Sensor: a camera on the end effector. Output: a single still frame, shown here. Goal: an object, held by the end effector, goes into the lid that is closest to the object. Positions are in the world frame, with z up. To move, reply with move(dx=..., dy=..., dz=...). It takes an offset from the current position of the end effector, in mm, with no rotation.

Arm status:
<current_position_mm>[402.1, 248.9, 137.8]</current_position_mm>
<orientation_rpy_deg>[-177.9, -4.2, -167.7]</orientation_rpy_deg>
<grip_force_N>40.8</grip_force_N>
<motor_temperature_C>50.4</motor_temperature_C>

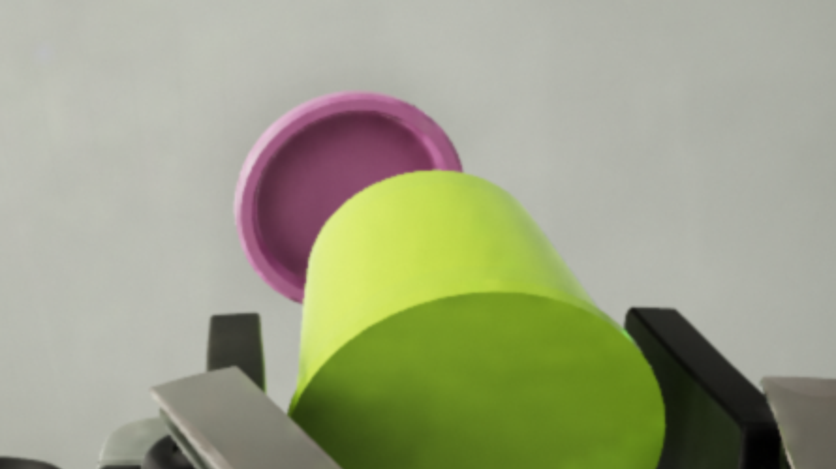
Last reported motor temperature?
50.4 C

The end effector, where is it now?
[402.1, 248.9, 137.8]
